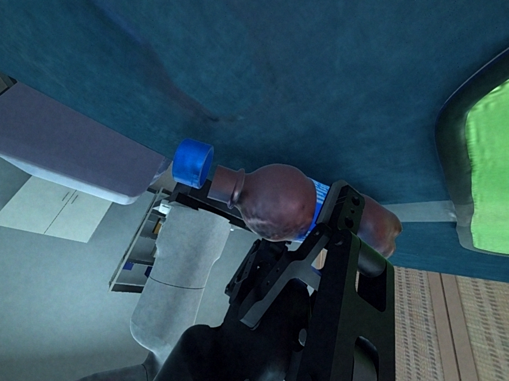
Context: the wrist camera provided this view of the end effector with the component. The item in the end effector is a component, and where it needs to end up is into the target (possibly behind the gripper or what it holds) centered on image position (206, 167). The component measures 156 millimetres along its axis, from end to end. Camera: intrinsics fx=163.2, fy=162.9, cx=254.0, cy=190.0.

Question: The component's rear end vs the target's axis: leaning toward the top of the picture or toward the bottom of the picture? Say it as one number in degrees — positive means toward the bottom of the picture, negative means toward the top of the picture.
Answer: 0

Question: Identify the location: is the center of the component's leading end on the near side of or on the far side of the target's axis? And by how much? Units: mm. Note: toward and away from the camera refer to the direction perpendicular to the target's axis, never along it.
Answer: Hard to tell from this view: probably between 5.0 mm to the far side and 21.0 mm to the far side. A closer look or another angle would help.

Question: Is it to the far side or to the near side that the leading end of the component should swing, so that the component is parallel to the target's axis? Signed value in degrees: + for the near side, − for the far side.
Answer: -5

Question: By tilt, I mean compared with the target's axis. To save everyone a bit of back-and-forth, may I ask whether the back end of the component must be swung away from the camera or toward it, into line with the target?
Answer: Toward
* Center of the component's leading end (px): (212, 180)
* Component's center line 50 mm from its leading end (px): (273, 200)
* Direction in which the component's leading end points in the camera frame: [-0.92, -0.31, -0.23]
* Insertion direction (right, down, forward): [-0.94, -0.31, -0.14]
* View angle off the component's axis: 88°
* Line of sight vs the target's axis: 80°
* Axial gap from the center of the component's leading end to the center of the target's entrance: 4.8 mm
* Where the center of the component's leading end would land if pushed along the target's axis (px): (205, 178)
